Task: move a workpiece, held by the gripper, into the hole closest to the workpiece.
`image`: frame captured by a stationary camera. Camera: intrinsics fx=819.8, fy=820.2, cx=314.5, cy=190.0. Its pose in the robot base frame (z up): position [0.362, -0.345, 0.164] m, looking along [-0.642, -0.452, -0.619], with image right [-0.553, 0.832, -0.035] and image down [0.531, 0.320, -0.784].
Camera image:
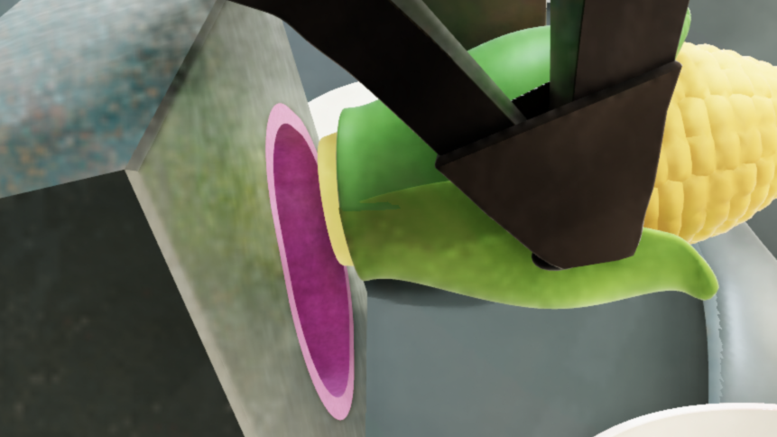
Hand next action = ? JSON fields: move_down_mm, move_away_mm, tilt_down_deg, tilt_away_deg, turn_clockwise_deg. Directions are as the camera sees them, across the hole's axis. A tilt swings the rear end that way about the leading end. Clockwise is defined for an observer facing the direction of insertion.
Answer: {"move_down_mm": 8.6, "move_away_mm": -5.5, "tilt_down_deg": -3, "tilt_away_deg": -2, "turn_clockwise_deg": 0}

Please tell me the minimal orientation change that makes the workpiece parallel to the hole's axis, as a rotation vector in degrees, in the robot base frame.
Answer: [3, 2, 0]

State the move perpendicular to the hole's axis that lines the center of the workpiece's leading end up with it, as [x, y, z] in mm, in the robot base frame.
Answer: [7.8, 5.8, -3.0]

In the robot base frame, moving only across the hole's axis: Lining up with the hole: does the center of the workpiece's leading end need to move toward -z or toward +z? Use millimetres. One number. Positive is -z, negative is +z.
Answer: 3.0

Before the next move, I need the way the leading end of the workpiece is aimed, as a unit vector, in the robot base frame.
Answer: [0.53, -0.83, -0.18]
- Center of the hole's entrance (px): x=317, y=256
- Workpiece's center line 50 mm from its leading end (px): x=629, y=154
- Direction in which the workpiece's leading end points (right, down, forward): [-0.98, 0.16, 0.15]
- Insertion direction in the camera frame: [-0.96, 0.21, 0.19]
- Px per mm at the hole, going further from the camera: 1.2
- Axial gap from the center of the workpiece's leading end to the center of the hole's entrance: 3.0 mm
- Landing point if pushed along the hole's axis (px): x=313, y=205
